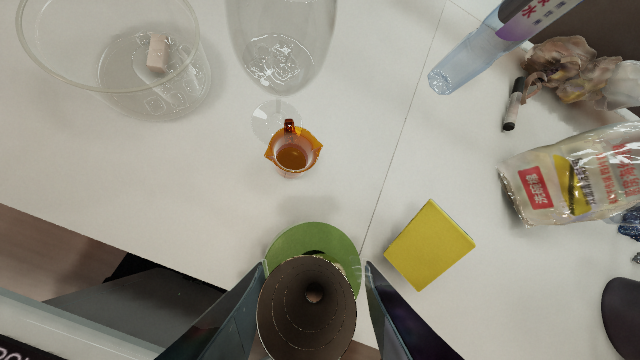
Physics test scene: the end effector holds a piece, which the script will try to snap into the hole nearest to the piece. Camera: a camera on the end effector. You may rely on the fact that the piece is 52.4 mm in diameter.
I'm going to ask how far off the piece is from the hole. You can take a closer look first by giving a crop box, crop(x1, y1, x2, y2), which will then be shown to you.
crop(220, 100, 480, 360)
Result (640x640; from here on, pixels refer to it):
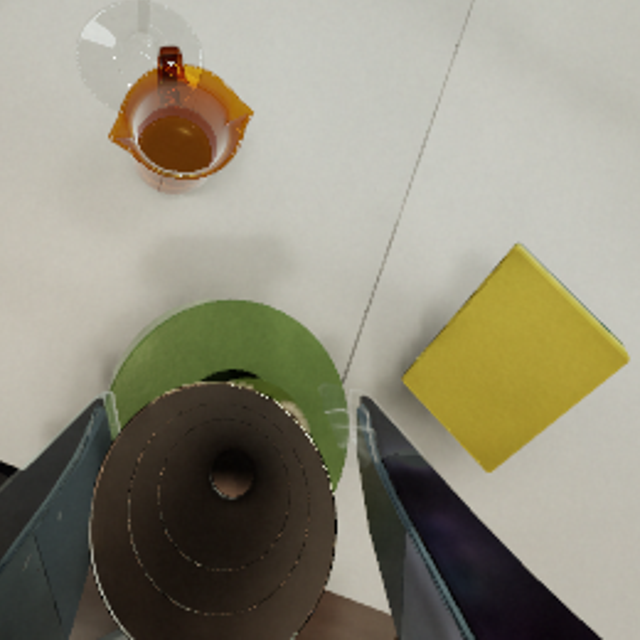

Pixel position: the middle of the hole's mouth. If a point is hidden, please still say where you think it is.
[231, 429]

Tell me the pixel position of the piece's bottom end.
[248, 445]

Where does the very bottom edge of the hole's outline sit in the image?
[231, 492]

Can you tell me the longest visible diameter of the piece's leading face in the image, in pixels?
143 px

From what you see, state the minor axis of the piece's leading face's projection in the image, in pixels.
127 px

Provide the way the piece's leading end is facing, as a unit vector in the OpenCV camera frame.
[0.06, 0.37, 0.93]

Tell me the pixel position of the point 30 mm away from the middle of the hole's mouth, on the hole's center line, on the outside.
[245, 449]

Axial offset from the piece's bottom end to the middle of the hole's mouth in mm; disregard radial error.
Hard to tell from this far: probably 11 to 37 mm. A closer look would help.

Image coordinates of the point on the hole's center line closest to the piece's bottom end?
[245, 449]

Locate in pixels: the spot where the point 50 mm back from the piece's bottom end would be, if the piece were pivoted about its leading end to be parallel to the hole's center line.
[285, 493]

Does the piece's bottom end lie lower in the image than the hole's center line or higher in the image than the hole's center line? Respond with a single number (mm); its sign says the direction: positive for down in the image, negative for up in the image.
-1

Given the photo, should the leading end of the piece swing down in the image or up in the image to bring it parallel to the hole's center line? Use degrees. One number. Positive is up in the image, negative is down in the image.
11

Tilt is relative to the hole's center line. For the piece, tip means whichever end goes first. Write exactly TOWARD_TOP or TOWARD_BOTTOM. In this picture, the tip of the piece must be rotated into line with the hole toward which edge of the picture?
TOWARD_TOP

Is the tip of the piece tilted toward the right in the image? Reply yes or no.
yes

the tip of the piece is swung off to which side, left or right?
right
